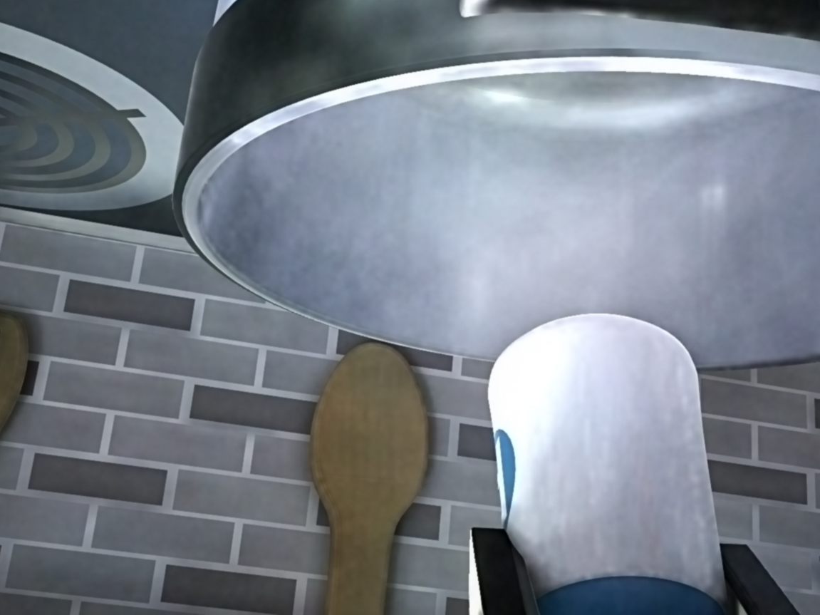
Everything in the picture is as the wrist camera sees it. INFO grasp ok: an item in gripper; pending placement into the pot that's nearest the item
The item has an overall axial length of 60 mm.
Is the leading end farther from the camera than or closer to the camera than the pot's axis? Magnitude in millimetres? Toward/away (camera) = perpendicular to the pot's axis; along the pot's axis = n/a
Farther, 28.5 mm
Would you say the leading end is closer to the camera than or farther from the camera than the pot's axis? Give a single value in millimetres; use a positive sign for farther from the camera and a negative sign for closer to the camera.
28.5
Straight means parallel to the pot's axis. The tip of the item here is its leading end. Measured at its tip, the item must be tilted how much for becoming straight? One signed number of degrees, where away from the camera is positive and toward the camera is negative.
-26°
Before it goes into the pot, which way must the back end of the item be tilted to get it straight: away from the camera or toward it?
The back end must be tilted 26° away from the camera.
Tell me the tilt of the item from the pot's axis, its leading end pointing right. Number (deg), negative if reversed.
-7
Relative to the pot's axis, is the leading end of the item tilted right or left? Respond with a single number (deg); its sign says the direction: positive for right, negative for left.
-7
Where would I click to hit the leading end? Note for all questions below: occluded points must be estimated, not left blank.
(589, 373)
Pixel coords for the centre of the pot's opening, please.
(590, 271)
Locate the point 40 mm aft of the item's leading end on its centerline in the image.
(616, 589)
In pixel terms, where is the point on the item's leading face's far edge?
(592, 431)
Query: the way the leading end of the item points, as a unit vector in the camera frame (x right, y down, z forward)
[0.05, -0.71, 0.71]
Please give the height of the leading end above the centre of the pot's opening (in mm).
8.4 mm
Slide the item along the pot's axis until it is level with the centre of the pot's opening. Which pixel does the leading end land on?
(591, 326)
